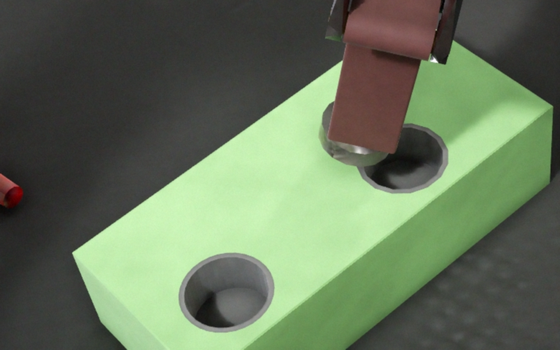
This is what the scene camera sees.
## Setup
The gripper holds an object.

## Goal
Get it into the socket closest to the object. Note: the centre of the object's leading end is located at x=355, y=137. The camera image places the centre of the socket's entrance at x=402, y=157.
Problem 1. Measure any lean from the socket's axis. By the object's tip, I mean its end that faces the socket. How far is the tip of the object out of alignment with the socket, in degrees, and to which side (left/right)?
16 degrees, left

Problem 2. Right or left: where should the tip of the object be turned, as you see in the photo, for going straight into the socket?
right

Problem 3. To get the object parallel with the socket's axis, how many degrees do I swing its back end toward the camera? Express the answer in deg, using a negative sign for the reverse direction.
-2

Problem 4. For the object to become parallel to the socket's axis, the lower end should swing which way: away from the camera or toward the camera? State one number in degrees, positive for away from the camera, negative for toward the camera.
-2
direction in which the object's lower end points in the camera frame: [-0.15, 0.62, 0.77]

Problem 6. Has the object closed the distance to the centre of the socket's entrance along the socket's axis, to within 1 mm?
no
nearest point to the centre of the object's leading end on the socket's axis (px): x=400, y=135
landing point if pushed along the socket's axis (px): x=358, y=159
